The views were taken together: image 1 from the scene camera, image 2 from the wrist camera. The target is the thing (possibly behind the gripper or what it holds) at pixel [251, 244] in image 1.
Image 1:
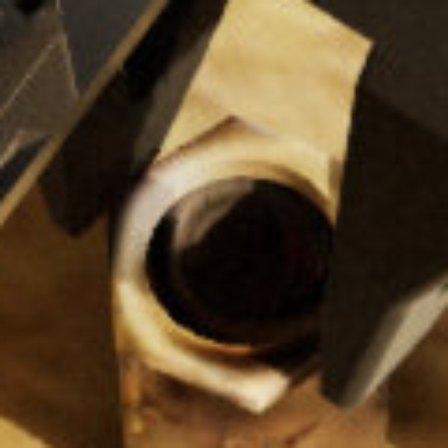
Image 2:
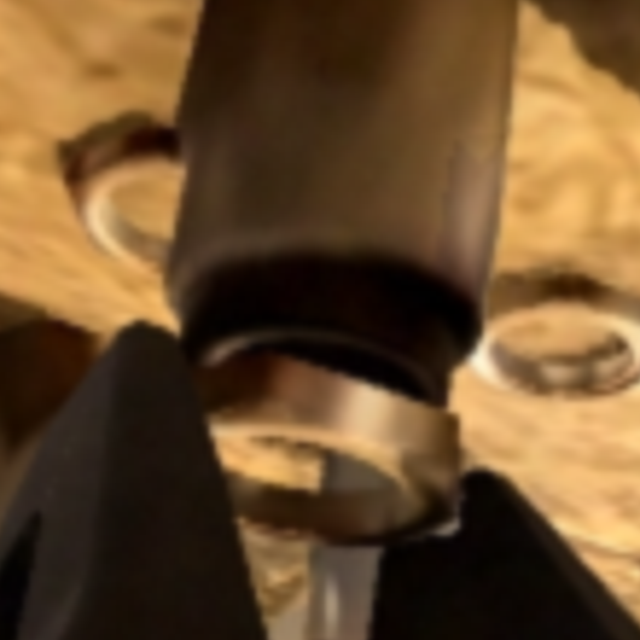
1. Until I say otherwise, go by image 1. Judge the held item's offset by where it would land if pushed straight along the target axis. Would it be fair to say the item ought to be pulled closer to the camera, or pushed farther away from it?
pushed
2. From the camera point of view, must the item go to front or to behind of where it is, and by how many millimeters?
To behind, 3.8 mm
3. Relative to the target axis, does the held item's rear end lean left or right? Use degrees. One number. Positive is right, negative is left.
-1
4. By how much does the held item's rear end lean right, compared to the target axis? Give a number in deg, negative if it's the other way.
-1
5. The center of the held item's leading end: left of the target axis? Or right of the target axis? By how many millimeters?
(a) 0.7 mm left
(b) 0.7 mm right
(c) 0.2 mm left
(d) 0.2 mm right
a
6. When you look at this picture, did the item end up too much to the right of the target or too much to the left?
left
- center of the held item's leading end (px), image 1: [244, 269]
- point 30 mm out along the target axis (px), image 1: [252, 108]
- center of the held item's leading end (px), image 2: [298, 442]
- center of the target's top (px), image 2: [310, 390]
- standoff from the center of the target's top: 2.8 mm
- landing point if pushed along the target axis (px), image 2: [303, 411]
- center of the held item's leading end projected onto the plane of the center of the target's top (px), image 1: [244, 280]
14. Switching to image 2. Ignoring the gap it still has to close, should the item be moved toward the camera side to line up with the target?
Yes
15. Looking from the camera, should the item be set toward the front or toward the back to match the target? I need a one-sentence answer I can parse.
It should be set toward the front.
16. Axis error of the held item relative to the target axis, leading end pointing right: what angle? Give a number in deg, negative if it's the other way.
1
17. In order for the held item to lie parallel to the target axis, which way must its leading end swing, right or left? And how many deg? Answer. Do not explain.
1° left
